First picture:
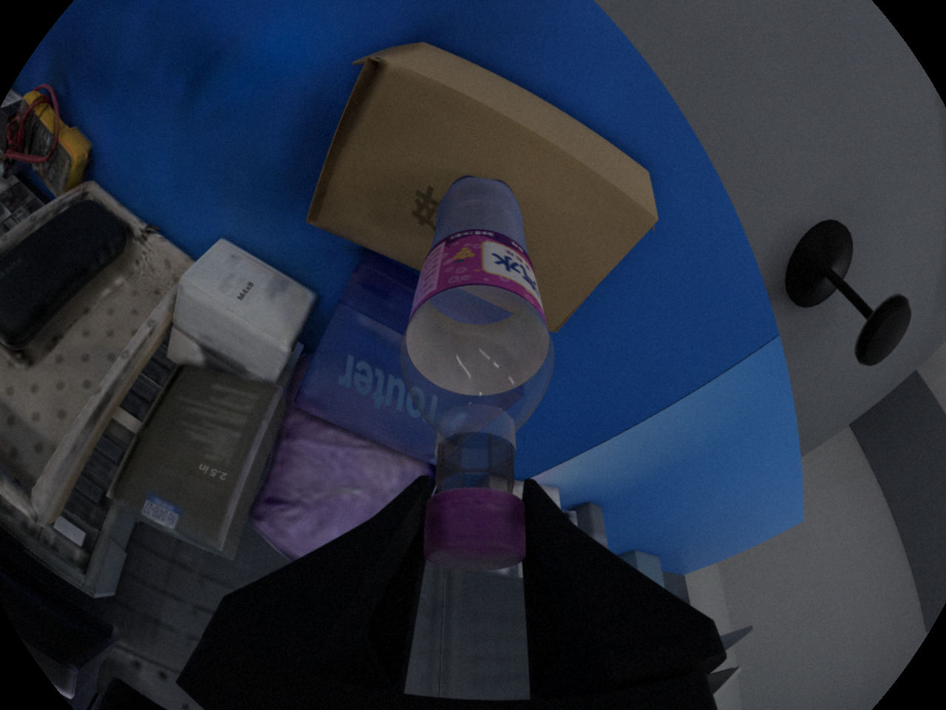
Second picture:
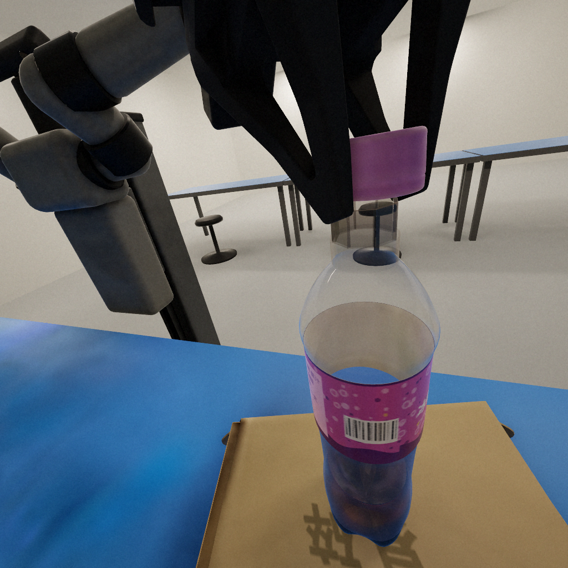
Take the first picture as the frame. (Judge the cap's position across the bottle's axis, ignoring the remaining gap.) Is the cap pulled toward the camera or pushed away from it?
pushed
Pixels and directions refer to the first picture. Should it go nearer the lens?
Yes
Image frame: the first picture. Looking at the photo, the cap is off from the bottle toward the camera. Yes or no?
No
